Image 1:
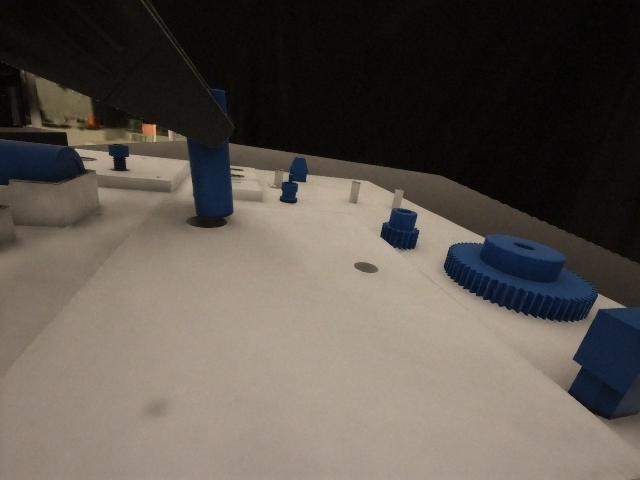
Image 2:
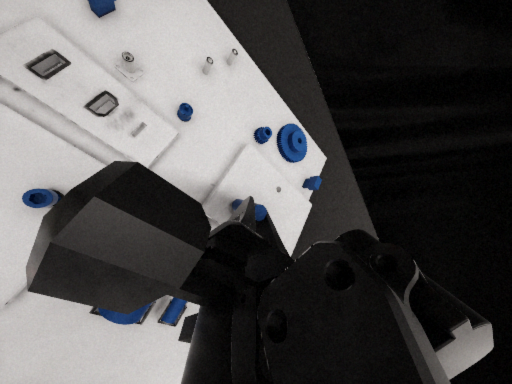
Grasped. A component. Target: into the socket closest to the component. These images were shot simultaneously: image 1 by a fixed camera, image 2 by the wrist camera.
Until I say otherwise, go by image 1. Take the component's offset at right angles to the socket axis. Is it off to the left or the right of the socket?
right

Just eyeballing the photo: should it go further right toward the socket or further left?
It should go further left.

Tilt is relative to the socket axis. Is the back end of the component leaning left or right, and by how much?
Left, 6°

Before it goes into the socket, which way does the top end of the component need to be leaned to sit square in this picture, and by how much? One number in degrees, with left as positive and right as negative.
-6°

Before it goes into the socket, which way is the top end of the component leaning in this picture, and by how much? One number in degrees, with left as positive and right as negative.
6°
